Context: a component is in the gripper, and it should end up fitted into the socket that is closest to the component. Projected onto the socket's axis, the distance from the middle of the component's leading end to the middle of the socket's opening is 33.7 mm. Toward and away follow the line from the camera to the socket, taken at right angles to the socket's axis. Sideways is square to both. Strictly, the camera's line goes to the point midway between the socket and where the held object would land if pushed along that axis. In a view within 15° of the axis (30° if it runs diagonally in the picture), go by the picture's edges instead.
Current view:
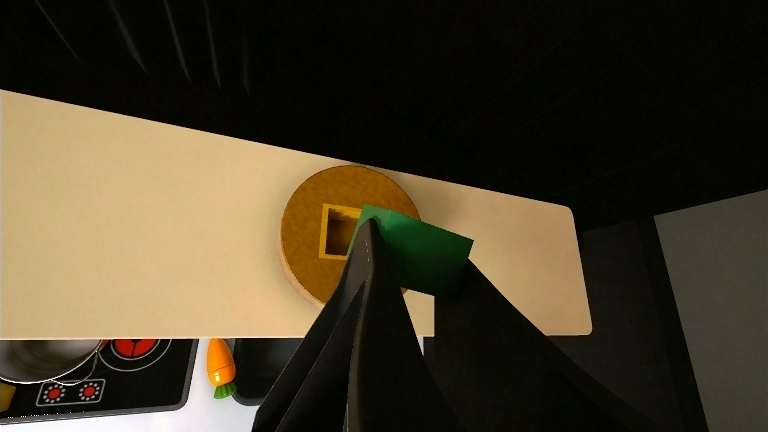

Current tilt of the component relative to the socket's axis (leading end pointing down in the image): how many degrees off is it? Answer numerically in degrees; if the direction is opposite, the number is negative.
-17.0

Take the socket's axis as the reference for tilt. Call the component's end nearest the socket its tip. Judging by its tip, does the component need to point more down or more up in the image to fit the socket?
down

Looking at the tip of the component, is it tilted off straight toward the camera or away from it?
Away

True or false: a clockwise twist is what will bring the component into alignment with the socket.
False

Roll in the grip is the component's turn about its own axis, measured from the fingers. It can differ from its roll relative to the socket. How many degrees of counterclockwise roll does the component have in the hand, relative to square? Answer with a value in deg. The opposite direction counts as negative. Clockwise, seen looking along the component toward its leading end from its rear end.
-1.2

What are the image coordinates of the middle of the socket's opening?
x=359, y=234

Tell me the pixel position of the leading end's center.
x=390, y=241

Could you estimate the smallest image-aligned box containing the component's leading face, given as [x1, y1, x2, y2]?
[346, 203, 430, 275]

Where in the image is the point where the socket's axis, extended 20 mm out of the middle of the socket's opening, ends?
x=371, y=226

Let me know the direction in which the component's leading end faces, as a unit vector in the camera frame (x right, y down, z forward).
[-0.33, -0.10, 0.94]

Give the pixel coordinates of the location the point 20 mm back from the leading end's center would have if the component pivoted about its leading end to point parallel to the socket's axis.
x=408, y=232

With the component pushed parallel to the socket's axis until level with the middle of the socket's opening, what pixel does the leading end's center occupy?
x=367, y=252

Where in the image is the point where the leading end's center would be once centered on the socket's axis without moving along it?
x=380, y=219
